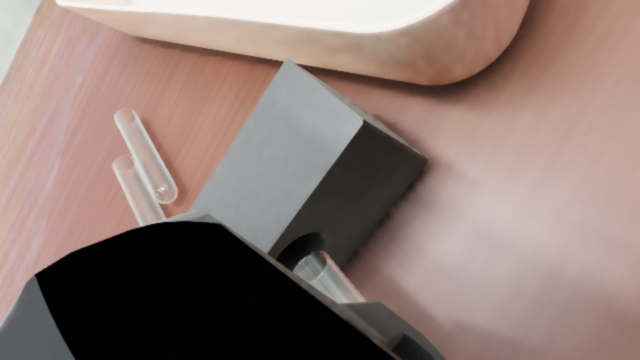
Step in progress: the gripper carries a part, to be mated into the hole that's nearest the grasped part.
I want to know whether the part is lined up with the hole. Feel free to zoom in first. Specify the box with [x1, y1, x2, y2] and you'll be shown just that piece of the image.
[240, 200, 350, 310]
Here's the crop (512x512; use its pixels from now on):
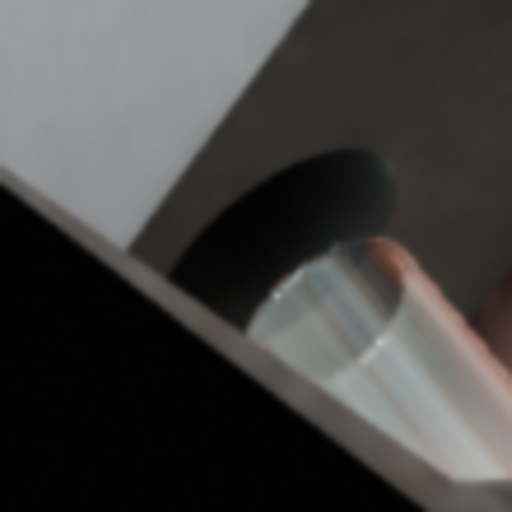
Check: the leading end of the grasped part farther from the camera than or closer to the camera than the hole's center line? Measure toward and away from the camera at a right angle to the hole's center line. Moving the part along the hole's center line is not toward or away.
Farther
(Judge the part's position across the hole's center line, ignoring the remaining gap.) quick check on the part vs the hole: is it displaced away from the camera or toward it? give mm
away from the camera, 5.5 mm
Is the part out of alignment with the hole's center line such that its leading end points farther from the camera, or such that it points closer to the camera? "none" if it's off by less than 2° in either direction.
Farther
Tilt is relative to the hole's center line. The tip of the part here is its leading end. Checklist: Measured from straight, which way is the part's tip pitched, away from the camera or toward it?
The tip is pitched 9° away from the camera.
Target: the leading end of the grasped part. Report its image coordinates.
[327, 315]
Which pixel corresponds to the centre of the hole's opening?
[279, 256]
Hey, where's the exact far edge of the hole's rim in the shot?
[317, 306]
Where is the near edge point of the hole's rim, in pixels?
[236, 199]
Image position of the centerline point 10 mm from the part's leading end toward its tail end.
[420, 436]
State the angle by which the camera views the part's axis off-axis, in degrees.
56
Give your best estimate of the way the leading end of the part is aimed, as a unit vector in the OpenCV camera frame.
[-0.53, -0.51, 0.67]
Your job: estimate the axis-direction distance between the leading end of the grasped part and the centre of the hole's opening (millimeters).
2.2
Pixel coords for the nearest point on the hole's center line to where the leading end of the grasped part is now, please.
[300, 283]
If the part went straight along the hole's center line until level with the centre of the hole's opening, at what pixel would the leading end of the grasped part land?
[307, 288]
